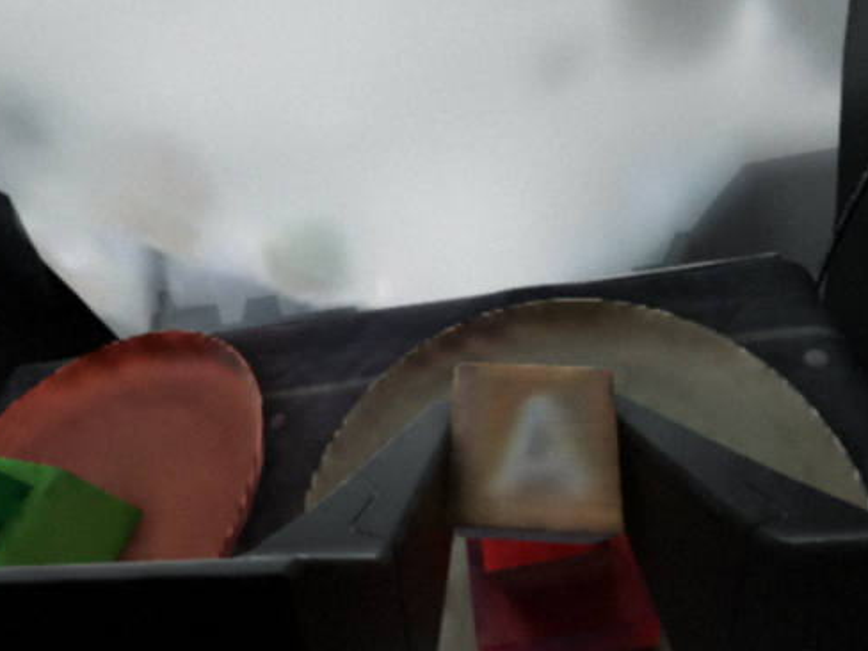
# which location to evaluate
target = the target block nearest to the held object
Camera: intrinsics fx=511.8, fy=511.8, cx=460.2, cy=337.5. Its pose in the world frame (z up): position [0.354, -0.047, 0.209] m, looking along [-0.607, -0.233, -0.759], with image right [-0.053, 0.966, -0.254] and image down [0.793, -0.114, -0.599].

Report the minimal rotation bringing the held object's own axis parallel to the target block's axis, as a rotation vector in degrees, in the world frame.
[12, -13, 0]
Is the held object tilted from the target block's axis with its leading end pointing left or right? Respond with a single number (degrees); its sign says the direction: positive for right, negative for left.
-7
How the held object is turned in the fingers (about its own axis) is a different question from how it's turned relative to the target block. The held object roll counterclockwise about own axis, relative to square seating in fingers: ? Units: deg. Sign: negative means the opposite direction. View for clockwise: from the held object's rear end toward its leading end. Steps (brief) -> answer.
Across its leading end, its midline runs from (459, 468) to (590, 474)
Square in the fingers, that would run from (459, 474) to (589, 468)
So it's rolled about 5° clockwise
=> -5
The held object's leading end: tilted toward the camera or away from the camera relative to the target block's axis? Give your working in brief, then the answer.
Leading end at (524, 471)
20 mm back along its center line: (530, 452)
If it were straight, that would be at (507, 430)
The difference has a component of 26.3 px toward the camera
At about 4.73 px/mm, that's 26.3 / 4.73 = 5.6 mm
Its rear end leans asin(5.6 / 20) = 16° that way, so its leading end points away from the camera
=> away
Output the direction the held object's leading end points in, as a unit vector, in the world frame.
[-0.22, -0.20, -0.95]
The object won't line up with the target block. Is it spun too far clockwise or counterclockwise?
It's spun 12° too far clockwise.
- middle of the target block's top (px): (534, 498)
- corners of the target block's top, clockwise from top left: (469, 456), (579, 432), (612, 549), (484, 573)
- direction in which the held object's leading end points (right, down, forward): [0.06, 0.42, 0.91]
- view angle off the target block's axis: 22 deg
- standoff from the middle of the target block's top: 16.9 mm
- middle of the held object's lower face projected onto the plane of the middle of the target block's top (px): (535, 498)
